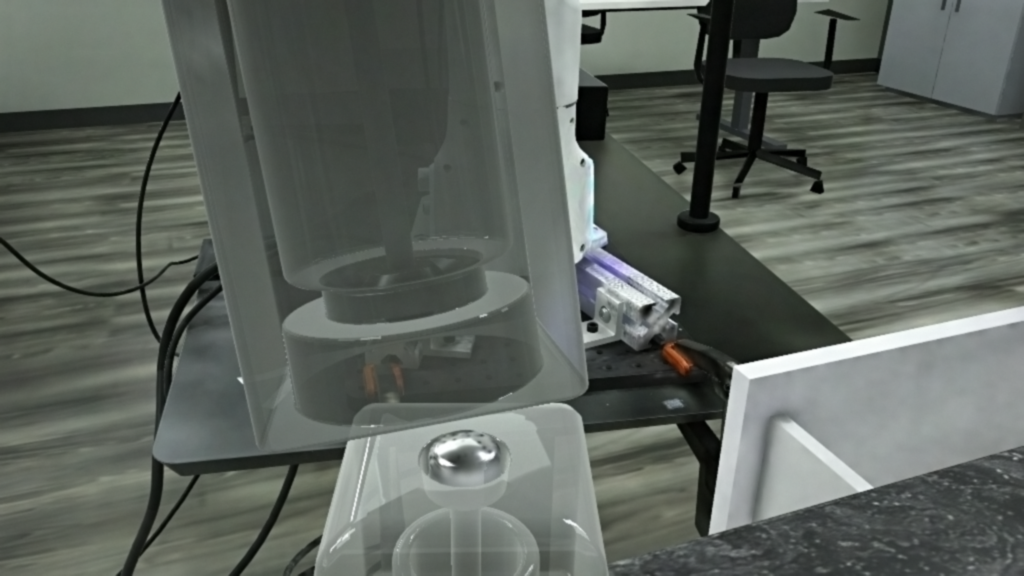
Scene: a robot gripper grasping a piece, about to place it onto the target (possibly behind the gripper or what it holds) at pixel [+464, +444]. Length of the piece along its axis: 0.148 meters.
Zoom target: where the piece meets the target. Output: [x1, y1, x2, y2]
[150, 70, 650, 570]
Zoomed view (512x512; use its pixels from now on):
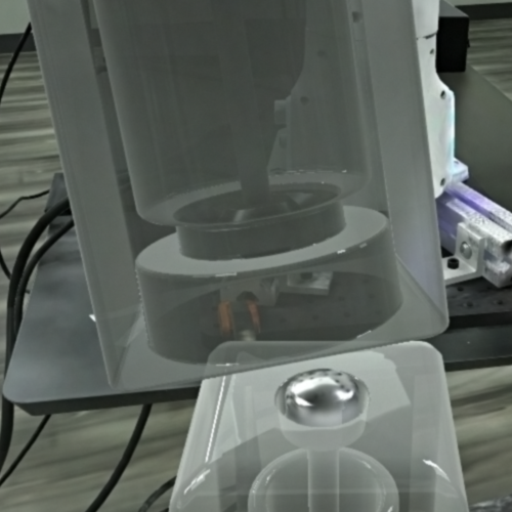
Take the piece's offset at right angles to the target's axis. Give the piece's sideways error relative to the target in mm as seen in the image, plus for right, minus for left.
-7.4 mm
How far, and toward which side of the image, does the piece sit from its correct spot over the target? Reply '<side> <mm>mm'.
left 7.4mm
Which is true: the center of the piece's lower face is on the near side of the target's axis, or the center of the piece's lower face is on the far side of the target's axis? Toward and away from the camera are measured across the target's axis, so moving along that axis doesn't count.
Near side
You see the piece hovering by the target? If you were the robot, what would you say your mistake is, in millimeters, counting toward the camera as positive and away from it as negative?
+2.4 mm
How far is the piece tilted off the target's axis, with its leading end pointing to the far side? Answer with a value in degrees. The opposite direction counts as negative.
-12
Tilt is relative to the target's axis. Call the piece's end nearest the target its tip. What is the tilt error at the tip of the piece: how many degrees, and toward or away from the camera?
12° toward the camera
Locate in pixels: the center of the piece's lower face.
(276, 312)
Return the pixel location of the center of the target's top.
(322, 382)
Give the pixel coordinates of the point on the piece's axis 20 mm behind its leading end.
(256, 191)
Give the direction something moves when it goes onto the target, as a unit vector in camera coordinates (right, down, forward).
[-0.01, 0.91, 0.42]
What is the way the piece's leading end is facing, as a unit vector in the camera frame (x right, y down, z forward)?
[0.13, 0.96, 0.23]
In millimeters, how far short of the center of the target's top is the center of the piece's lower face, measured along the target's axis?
15.8 mm
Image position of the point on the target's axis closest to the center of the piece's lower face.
(321, 303)
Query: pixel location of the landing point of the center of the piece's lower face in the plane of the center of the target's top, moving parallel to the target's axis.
(279, 393)
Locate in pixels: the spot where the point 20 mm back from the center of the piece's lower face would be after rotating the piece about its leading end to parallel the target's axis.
(271, 198)
